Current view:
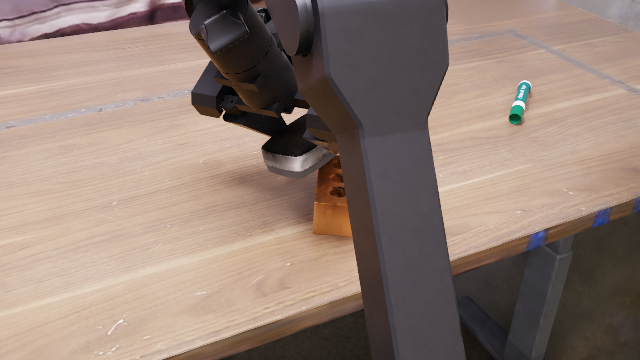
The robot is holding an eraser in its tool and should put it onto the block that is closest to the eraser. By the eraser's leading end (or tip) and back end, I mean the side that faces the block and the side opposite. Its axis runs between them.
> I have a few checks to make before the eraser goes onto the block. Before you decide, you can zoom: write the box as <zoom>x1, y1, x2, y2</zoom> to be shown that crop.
<zoom>260, 90, 410, 240</zoom>
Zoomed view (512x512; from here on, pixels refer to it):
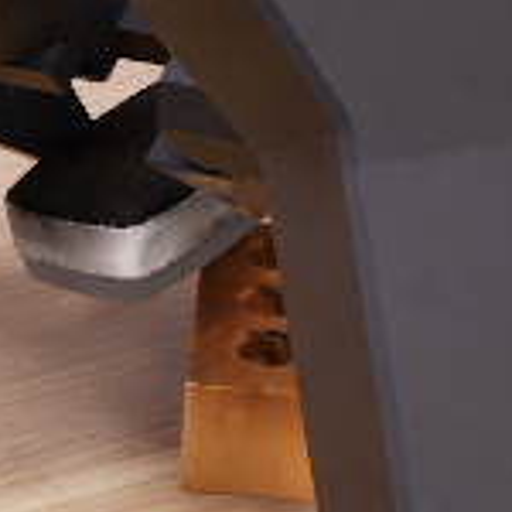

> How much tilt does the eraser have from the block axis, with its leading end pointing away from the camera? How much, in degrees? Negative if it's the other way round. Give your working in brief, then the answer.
Leading end at x=178, y=216
10 mm back along its center line: x=174, y=188
If it were straight, that would be at x=180, y=188
The difference has a component of 0.6 px farther from the camera
At about 1.56 px/mm, that's 0.6 / 1.56 = 0.4 mm
Its back end leans asin(0.4 / 10) = 2° that way, so its leading end points closer to the camera
Answer: -2

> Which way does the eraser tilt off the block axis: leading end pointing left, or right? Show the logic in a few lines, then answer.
Leading end at x=178, y=216
10 mm back along its center line: x=174, y=188
If it were straight, that would be at x=180, y=188
The difference has a component of 5.4 px left
At about 3.26 px/mm, that's 5.4 / 3.26 = 1.7 mm
Its back end leans asin(1.7 / 10) = 10° that way, so its leading end points right
Answer: right

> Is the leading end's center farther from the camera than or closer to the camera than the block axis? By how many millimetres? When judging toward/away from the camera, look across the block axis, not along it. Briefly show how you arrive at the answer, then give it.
Leading end at x=178, y=216, block at x=267, y=301
Gap along the axis ≈ 23.0 mm
Pushed straight on, it lands at x=174, y=280
Its miss has a component of 13.7 px farther from the camera
Scale that way ≈ 1.64 px/mm
Offset = 13.7 / 1.64 = 8.4 mm
Answer: farther, 8.4 mm

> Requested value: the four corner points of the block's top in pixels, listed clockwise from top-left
x=204, y=216, x=343, y=227, x=338, y=396, x=184, y=383

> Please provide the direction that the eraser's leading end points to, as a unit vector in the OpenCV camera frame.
[0.11, 0.87, 0.48]

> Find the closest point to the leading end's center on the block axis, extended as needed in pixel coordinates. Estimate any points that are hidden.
x=273, y=237
